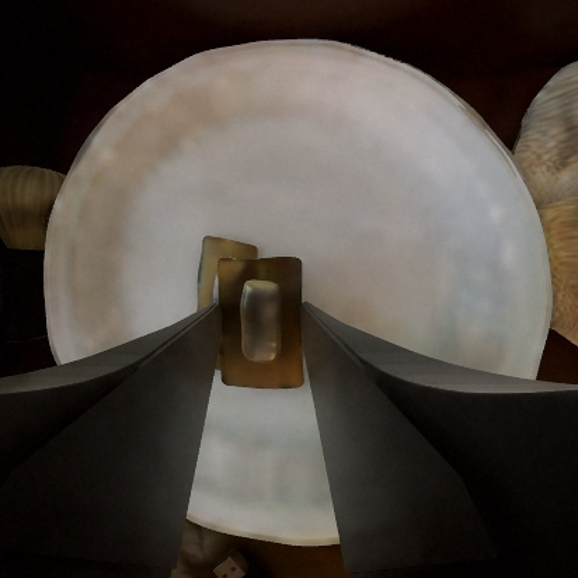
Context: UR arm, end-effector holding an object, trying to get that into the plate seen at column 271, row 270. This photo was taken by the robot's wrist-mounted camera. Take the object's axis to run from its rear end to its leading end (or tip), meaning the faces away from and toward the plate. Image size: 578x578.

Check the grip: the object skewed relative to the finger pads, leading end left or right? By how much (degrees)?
Unclear from this view: probably between 8° left and 19° right. I'd look again from closer, or from another side.
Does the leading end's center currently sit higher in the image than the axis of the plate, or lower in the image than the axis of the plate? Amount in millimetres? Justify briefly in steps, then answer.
Leading end at [259, 324], plate at [271, 270]
Gap along the axis ≈ 22.1 mm
Pushed straight in, it lands at [264, 317]
Its miss has a component of 46.3 px toward the bottom of the picture
Scale that way ≈ 2.0 px/mm
Offset = 46.3 / 2.0 = 23.2 mm
Answer: Lower, 23.2 mm
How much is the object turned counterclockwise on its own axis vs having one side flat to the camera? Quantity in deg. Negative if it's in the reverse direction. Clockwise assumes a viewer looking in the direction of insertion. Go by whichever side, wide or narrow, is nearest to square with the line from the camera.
6
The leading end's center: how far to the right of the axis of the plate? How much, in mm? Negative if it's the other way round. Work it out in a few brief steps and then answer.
Leading end at [259, 324], plate at [271, 270]
Gap along the axis ≈ 22.1 mm
Pushed straight in, it lands at [264, 317]
Its miss has a component of 7.0 px left
Scale that way ≈ 1.96 px/mm
Offset = 7.0 / 1.96 = 3.6 mm
Answer: -3.6
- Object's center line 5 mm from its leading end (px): [259, 330]
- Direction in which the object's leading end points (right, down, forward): [0.04, -0.17, 0.98]
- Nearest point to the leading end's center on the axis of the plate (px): [267, 269]
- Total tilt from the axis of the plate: 18°
